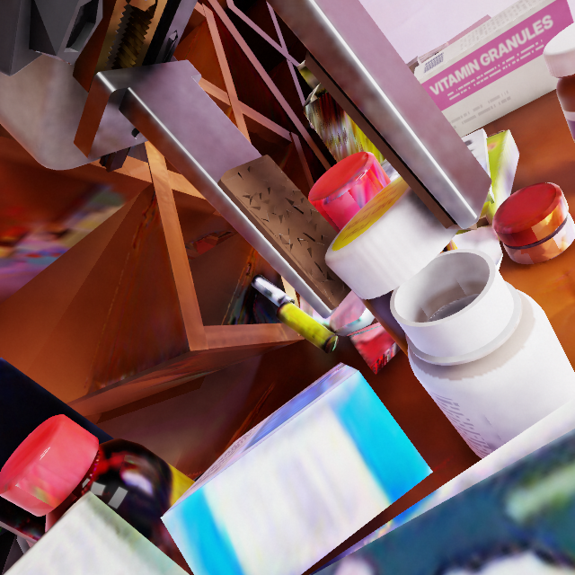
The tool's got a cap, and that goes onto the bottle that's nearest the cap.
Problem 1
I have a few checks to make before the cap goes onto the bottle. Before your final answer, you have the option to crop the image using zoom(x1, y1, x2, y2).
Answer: zoom(350, 170, 570, 390)
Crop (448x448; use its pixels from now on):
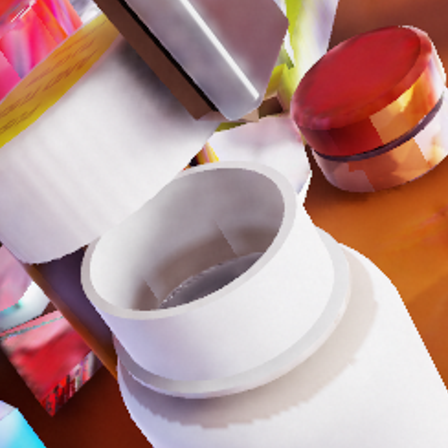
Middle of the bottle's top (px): (180, 235)
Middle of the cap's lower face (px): (119, 162)
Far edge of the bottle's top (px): (148, 186)
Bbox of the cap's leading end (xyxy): [16, 62, 241, 264]
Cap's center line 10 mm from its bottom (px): (69, 110)
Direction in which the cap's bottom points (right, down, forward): [0.71, 0.68, 0.16]
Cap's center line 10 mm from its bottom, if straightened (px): (83, 106)
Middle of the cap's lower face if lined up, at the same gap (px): (132, 159)
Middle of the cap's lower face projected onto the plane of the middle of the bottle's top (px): (168, 238)
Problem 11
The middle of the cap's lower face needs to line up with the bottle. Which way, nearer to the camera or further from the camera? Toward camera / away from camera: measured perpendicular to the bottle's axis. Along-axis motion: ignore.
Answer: Nearer
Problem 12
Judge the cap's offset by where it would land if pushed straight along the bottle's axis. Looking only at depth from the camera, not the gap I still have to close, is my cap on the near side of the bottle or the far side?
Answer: It's on the far side.
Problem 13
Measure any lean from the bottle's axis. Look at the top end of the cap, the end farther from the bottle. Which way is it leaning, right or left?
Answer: Left
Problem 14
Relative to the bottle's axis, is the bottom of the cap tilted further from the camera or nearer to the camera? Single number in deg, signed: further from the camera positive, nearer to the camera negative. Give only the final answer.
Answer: -13
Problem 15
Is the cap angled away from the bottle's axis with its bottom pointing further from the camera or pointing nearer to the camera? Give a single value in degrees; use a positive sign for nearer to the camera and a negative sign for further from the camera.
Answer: 13
